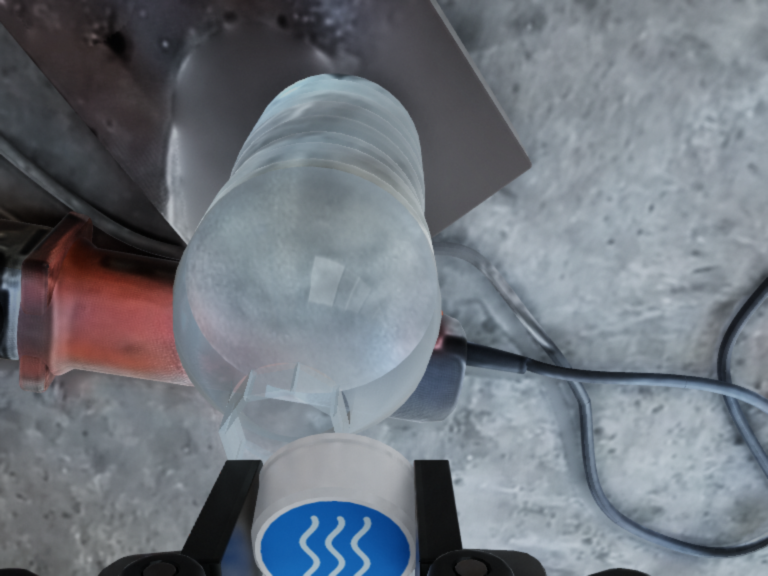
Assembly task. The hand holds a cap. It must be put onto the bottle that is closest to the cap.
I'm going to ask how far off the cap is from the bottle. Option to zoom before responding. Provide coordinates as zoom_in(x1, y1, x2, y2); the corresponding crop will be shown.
zoom_in(40, 106, 510, 576)
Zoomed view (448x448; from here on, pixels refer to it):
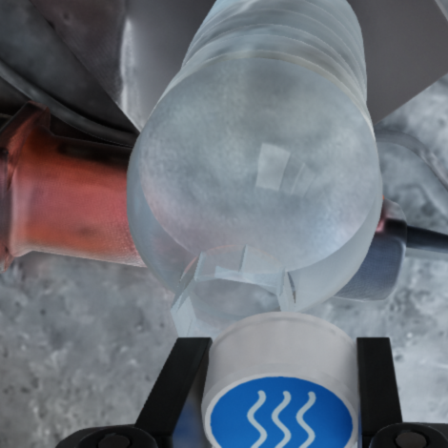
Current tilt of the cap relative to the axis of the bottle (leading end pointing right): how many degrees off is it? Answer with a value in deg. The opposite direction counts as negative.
-1
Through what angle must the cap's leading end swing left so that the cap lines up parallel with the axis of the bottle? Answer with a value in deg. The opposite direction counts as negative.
-1
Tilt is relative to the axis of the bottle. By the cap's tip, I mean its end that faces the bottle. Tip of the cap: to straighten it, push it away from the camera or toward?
Away
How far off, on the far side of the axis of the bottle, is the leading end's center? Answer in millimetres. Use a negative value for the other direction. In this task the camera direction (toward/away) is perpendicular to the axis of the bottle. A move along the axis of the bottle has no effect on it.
+1.8
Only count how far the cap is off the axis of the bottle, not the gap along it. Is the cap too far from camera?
Yes
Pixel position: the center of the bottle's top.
(232, 321)
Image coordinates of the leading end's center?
(285, 369)
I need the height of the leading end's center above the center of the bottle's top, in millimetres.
11.4 mm
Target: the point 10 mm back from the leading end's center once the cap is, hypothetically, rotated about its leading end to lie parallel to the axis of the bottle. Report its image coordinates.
(282, 404)
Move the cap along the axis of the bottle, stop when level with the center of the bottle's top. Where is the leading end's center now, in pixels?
(288, 335)
